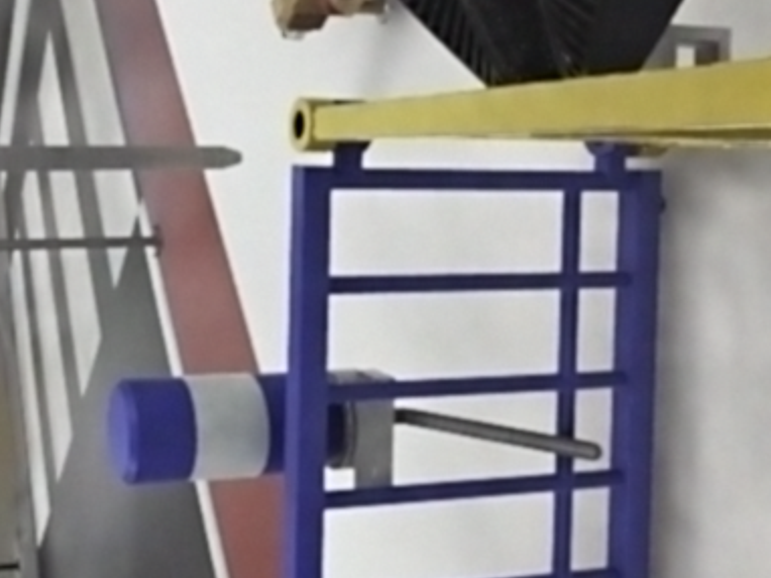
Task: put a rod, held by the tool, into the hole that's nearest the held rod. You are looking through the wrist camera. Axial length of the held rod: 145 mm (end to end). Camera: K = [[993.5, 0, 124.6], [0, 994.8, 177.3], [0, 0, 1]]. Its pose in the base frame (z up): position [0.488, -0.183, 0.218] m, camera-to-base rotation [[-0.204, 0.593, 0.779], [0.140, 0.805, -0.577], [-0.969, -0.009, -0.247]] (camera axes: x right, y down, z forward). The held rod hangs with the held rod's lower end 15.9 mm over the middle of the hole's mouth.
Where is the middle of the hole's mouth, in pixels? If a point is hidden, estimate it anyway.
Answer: [298, 124]

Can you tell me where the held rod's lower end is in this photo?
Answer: [239, 157]

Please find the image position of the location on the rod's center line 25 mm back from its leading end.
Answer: [150, 157]

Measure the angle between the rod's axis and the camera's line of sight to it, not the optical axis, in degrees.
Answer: 57°

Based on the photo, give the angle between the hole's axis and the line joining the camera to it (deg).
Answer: 66°

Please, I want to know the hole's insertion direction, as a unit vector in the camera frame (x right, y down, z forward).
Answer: [0.97, 0.01, 0.25]

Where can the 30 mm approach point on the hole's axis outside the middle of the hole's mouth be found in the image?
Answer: [186, 122]

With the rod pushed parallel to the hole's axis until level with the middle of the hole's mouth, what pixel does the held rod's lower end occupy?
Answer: [298, 158]

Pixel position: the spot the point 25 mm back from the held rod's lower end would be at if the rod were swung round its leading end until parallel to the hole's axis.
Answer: [142, 156]

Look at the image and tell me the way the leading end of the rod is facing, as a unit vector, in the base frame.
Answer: [0.15, -0.14, -0.98]

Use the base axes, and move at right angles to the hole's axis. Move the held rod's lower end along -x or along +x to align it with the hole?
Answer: -x

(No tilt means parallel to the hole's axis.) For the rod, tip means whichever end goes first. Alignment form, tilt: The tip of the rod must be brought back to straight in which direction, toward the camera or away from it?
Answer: The tip must be brought back 12° toward the camera.

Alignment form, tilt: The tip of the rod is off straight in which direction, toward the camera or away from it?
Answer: The tip is off straight by 12° away from the camera.

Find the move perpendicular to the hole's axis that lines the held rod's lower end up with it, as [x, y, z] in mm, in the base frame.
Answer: [-5.3, -6.7, 0.0]

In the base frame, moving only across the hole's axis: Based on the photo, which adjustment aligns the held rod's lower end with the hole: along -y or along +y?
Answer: -y
